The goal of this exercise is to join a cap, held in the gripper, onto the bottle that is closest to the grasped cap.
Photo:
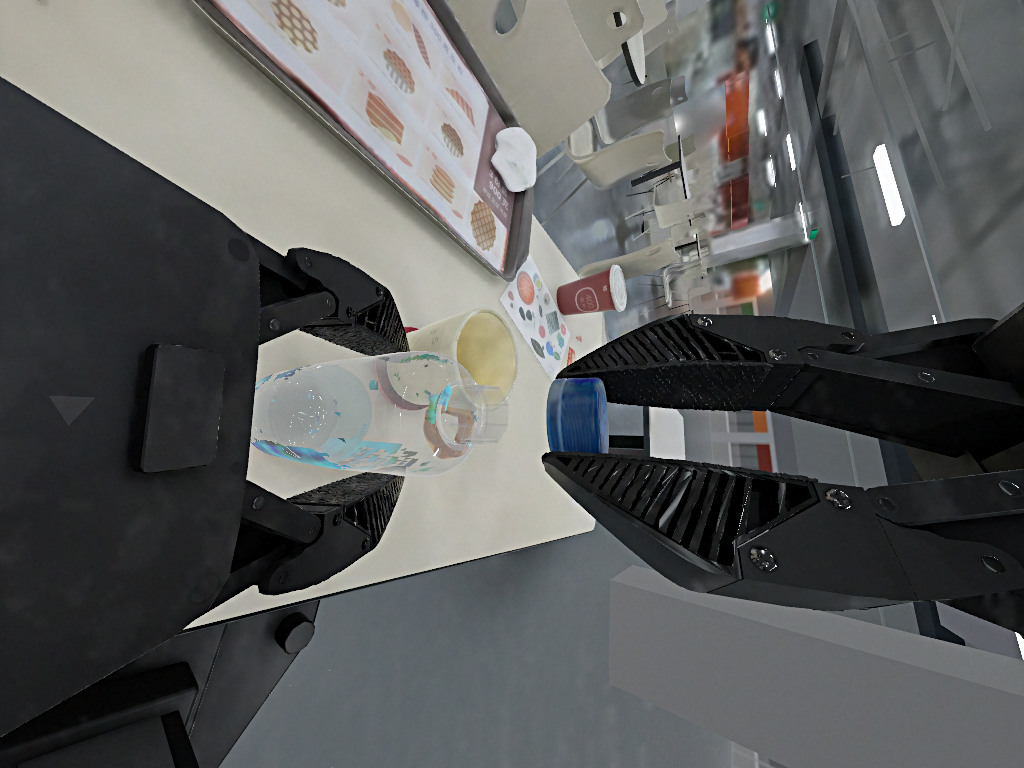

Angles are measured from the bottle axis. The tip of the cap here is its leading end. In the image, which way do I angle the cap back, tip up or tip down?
Tip up
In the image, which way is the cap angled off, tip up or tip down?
Tip down
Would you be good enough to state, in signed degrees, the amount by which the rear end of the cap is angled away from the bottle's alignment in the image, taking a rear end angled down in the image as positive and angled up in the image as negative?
-2°
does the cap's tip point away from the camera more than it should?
no
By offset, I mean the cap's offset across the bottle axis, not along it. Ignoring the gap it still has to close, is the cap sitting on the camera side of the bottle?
No
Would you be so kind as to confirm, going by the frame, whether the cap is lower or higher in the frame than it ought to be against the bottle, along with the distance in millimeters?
Lower, 2.4 mm
